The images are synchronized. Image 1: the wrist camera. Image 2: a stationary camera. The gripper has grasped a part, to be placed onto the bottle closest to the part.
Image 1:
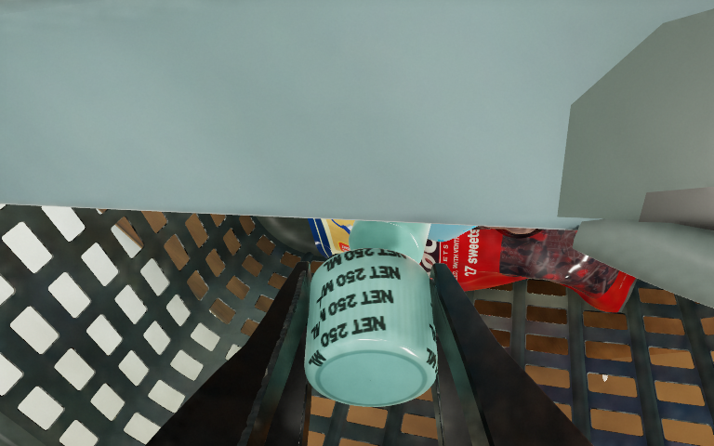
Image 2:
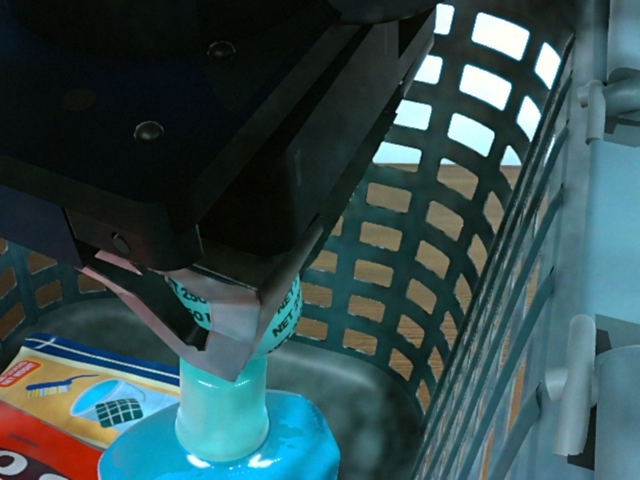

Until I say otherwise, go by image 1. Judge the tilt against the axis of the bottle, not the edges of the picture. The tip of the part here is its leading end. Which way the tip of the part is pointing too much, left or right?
It points too much to the left.
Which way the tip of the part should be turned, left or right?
It should be turned to the right.
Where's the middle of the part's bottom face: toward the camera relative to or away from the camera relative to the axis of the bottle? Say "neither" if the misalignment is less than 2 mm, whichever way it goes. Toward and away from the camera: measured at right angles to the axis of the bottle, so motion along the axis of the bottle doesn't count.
toward
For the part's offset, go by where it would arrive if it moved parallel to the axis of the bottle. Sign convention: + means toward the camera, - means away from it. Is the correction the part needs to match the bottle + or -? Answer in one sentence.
The correction is -.
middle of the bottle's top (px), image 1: [384, 250]
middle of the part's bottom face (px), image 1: [370, 285]
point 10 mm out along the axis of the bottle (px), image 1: [376, 273]
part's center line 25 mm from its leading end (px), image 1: [370, 367]
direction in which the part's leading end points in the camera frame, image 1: [0.02, -0.68, 0.73]
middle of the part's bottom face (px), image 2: [239, 311]
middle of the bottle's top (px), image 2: [223, 354]
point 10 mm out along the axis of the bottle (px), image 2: [224, 328]
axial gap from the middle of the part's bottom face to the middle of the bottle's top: 18.9 mm
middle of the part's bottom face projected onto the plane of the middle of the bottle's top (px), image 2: [237, 362]
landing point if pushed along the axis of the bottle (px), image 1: [385, 239]
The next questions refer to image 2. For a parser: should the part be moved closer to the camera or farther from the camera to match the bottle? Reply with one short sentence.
It should be moved farther from the camera.
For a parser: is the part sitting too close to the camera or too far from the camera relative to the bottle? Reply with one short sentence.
It is too close to the camera.
